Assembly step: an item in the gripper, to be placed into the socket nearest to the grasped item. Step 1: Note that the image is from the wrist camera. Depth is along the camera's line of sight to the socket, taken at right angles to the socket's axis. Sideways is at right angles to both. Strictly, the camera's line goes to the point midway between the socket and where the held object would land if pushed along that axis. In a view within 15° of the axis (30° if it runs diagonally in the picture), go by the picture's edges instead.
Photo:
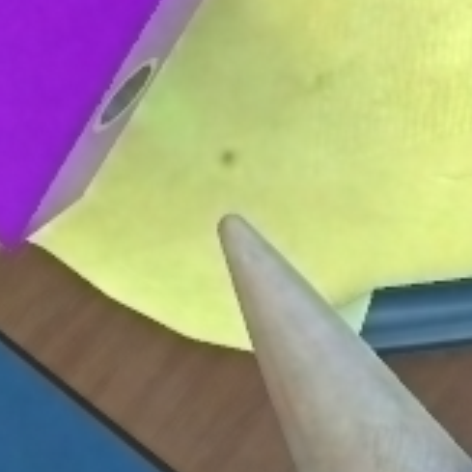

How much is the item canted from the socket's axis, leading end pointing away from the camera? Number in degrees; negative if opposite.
1

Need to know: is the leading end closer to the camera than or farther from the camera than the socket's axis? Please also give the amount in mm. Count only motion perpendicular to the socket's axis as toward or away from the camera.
Hard to tell from this view: somewhere between 17.0 mm closer and 7.0 mm closer. A closer look or another angle would help.
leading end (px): (224, 215)
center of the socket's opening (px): (126, 94)
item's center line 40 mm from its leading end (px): (348, 430)
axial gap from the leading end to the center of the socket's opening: 30.3 mm
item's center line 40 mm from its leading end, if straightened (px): (404, 374)
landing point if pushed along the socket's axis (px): (101, 106)
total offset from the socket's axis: 10.1 mm
